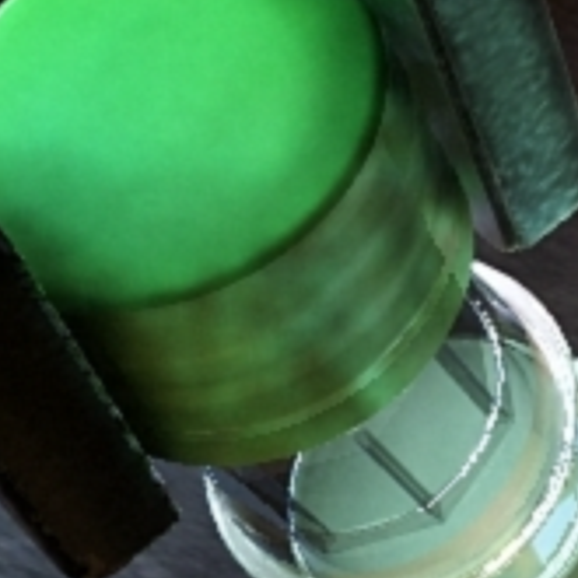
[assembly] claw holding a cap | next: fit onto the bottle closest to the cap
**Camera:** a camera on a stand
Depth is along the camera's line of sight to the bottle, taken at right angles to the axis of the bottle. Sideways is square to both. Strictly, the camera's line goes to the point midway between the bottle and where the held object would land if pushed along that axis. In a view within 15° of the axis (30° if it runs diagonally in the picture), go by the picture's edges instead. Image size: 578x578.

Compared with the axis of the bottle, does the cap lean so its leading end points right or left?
left
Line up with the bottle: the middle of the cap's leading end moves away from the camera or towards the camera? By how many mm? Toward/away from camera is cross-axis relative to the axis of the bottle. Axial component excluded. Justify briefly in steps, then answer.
Leading end at (259, 274), bottle at (286, 324)
Gap along the axis ≈ 9.0 mm
Pushed straight on, it lands at (316, 333)
Its miss has a component of 26.9 px towards the camera
Scale that way ≈ 14.12 px/mm
Offset = 26.9 / 14.12 = 1.9 mm
So: away, 1.9 mm
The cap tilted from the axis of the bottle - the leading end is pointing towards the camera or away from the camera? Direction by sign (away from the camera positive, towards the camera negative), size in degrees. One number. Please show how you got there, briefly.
Leading end at (259, 274)
10 mm back along its center line: (203, 182)
If it were straight, that would be at (190, 202)
The difference has a component of 7.3 px away from the camera
At about 15.11 px/mm, that's 7.3 / 15.11 = 0.5 mm
Its tail end leans asin(0.5 / 10) = 3° that way, so its leading end points towards the camera
So: -3
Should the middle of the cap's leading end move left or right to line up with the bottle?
left
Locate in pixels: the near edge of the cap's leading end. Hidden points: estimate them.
(391, 407)
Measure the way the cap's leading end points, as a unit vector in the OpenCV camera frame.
[0.11, 0.50, 0.86]
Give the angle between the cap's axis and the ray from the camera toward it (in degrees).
37°
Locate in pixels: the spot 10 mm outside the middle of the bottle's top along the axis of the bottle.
(221, 258)
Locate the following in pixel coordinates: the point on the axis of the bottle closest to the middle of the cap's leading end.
(228, 265)
